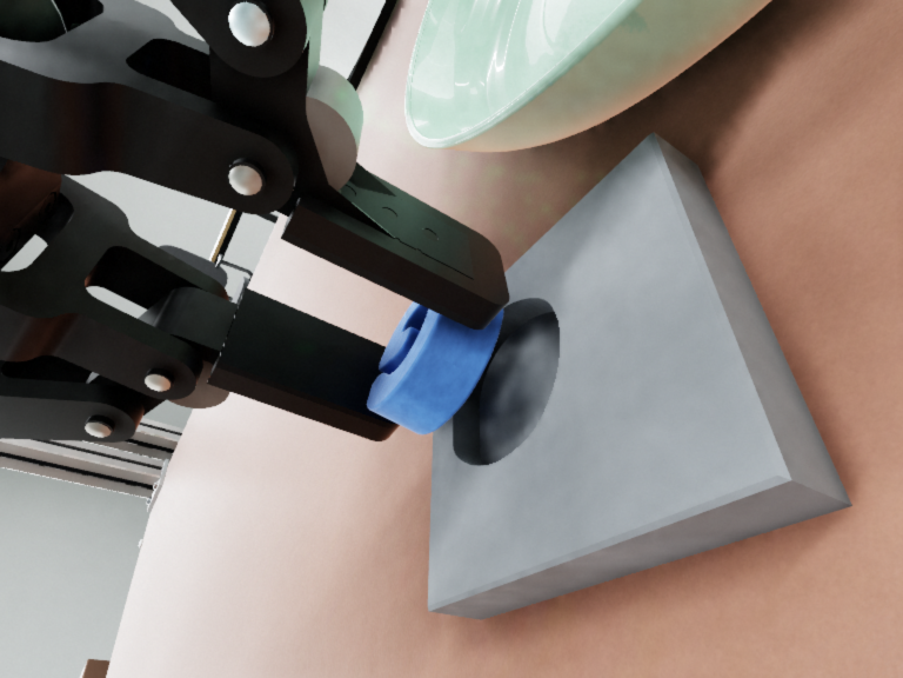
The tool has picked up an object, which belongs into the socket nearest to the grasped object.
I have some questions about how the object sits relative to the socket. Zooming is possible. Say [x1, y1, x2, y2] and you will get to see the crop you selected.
[330, 210, 650, 530]
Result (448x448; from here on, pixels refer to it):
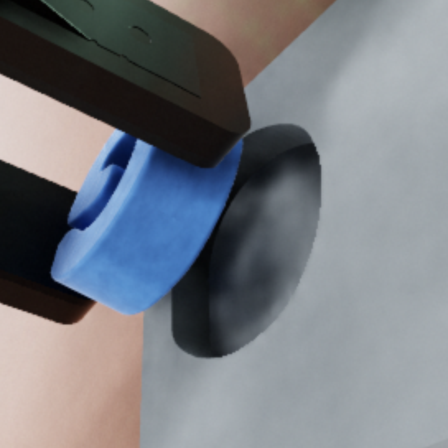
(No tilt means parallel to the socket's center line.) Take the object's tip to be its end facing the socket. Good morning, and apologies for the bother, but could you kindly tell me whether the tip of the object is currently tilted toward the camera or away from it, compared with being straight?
Toward
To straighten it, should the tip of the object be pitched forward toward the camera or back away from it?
The tip should be pitched back away from the camera.
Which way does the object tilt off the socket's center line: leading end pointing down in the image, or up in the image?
Down
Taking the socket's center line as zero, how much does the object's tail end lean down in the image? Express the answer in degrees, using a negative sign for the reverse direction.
-7
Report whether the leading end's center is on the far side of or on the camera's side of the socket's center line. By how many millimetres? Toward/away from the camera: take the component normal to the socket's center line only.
Far side, 6.0 mm
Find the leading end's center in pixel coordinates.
(178,218)
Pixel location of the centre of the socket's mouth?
(237,240)
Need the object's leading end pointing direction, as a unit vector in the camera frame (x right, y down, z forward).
[0.84, 0.48, 0.27]
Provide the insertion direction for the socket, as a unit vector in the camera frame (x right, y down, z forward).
[0.83, 0.35, 0.43]
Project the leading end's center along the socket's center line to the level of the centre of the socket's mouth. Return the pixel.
(216,234)
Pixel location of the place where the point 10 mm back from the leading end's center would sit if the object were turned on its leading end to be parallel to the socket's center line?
(119,195)
